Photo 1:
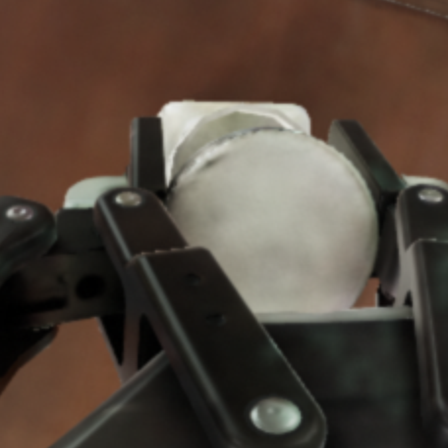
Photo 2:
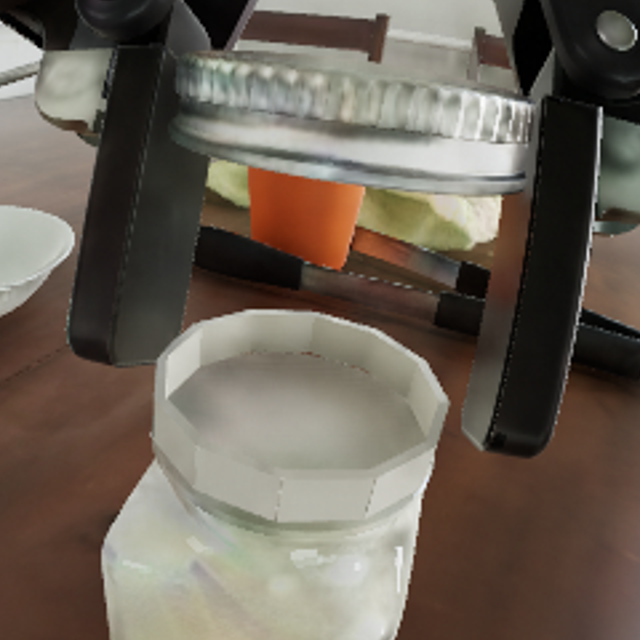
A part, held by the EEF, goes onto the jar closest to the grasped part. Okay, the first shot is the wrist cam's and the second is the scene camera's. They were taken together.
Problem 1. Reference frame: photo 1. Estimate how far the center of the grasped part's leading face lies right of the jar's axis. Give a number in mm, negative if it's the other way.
-1
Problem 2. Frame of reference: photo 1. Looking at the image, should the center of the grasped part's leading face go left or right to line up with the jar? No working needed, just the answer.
right
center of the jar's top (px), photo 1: (247, 183)
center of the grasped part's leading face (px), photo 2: (350, 146)
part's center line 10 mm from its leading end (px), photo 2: (359, 66)
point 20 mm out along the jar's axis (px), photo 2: (323, 228)
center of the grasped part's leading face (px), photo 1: (264, 235)
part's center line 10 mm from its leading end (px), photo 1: (274, 241)
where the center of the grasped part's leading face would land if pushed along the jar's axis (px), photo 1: (243, 222)
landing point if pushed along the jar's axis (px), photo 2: (324, 344)
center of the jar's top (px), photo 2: (303, 377)
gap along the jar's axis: 28 mm
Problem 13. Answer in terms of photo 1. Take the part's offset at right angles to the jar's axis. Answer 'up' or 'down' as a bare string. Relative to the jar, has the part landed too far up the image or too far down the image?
down
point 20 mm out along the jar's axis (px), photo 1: (262, 186)
